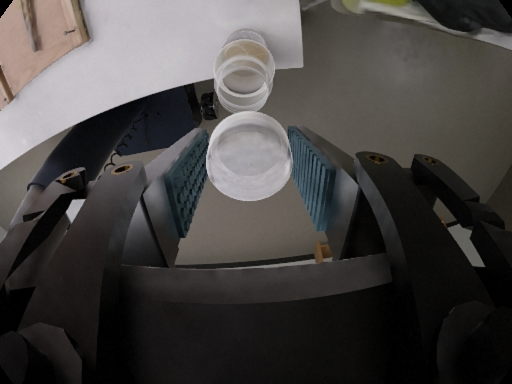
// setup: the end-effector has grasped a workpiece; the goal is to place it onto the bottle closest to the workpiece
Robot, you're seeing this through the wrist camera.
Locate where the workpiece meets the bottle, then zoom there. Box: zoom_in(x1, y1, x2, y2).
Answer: zoom_in(170, 0, 370, 200)
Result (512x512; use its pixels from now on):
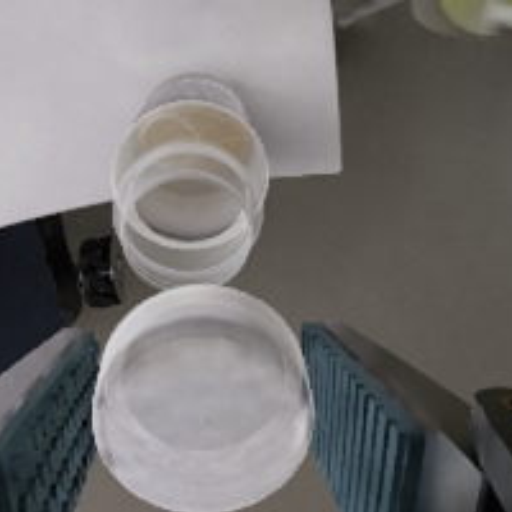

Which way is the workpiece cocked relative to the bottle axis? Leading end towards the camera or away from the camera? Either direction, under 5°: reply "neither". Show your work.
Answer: Leading end at x=202, y=381
20 mm back along its center line: x=202, y=429
If it were straight, that would be at x=204, y=448
The difference has a component of 17.1 px towards the camera
At about 4.12 px/mm, that's 17.1 / 4.12 = 4.2 mm
Its rear end leans asin(4.2 / 20) = 12° that way, so its leading end points away from the camera
So: Away

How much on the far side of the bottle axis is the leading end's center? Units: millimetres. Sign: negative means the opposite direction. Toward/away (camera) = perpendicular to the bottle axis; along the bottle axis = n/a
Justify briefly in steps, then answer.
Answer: Leading end at x=202, y=381, bottle at x=186, y=235
Gap along the axis ≈ 41.7 mm
Pushed straight on, it lands at x=200, y=289
Its miss has a component of 54.6 px away from the camera
Scale that way ≈ 3.41 px/mm
Offset = 54.6 / 3.41 = 16.0 mm
So: 16.0
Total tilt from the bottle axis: 12°
